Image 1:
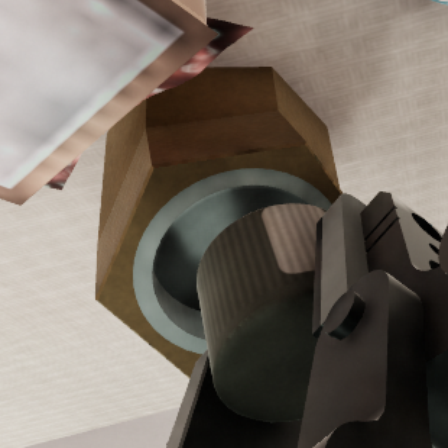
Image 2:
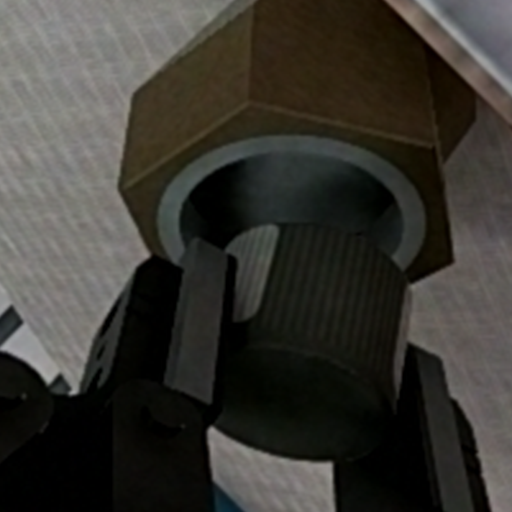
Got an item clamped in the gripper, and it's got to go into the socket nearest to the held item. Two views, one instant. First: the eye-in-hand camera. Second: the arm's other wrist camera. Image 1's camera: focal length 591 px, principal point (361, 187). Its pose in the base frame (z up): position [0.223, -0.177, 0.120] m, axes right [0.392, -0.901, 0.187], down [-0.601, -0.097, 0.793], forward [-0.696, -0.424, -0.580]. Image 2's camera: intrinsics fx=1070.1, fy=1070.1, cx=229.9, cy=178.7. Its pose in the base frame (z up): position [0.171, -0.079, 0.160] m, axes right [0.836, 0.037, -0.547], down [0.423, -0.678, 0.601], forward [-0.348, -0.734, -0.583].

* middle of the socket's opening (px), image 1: (246, 268)
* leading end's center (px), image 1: (279, 268)
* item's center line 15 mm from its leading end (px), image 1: (299, 326)
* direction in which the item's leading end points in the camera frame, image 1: [-0.33, -0.55, 0.77]
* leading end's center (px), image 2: (314, 283)
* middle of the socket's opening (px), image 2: (290, 229)
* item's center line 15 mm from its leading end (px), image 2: (296, 364)
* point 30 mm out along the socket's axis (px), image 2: (288, 394)
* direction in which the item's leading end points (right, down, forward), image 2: [0.23, -0.73, 0.65]
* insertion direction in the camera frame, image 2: [0.05, -0.73, 0.68]
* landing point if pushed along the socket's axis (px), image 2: (314, 247)
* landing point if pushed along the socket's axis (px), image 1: (270, 250)

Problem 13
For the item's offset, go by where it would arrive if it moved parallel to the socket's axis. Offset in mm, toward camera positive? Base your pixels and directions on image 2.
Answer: -4.4 mm

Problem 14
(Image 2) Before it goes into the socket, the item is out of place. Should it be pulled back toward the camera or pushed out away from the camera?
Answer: Pulled back

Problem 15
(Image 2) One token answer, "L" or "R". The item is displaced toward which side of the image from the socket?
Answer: R

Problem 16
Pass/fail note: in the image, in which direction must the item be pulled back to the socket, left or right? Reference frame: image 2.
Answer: Left

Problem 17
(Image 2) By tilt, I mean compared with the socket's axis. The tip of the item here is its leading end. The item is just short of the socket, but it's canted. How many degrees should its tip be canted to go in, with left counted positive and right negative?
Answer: +11°

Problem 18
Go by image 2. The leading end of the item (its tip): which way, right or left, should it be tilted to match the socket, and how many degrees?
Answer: Left, 11°
